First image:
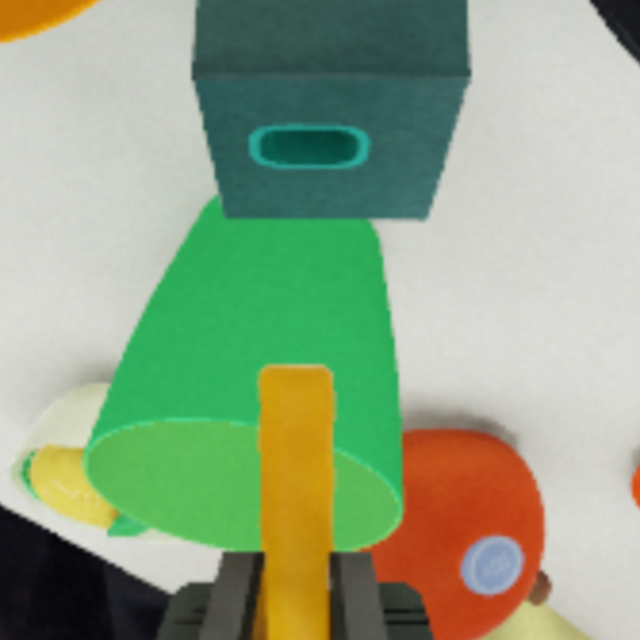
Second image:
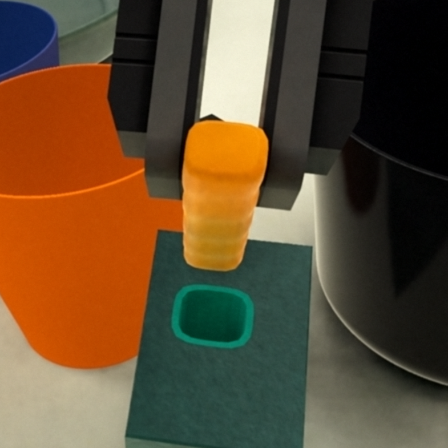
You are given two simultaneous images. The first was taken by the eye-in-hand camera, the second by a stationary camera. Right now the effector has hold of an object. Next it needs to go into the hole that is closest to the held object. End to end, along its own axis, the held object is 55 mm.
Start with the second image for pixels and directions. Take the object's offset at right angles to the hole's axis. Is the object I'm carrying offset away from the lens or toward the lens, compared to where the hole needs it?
It's offset toward the lens.
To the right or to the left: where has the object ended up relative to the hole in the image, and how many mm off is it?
To the left, 2 mm
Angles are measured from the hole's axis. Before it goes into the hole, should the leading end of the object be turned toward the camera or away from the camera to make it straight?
toward
